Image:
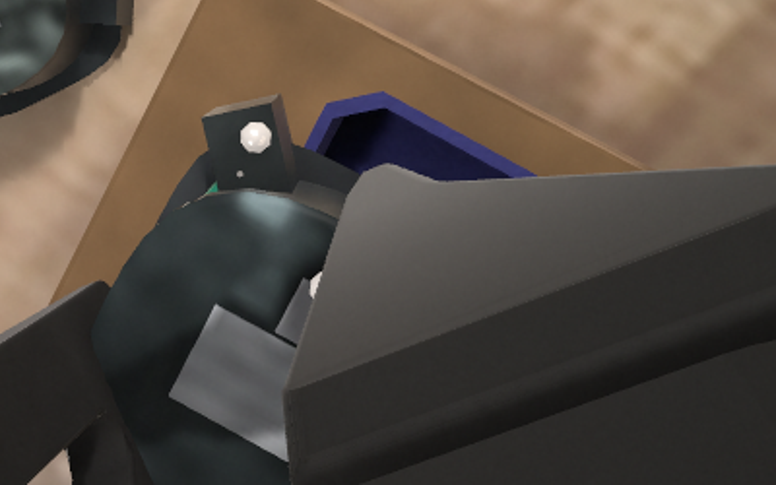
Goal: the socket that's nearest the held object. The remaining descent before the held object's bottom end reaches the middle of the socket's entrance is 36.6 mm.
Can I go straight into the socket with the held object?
Not yet. Swing the held object's tail end 4° left and 4° up in the image, pivoting on its leading end. Shift the held object 7.1 mm right and 4.0 mm down in the image. Then slide it straight in.

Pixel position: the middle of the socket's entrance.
(403,279)

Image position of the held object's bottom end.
(307,308)

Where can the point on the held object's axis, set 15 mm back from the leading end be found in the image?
(291,355)

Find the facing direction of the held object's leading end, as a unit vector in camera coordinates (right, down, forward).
[0.15, -0.11, 0.98]

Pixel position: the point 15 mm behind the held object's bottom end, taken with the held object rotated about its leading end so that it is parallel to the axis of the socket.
(280,344)

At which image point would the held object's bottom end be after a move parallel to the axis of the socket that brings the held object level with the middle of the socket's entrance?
(350,248)
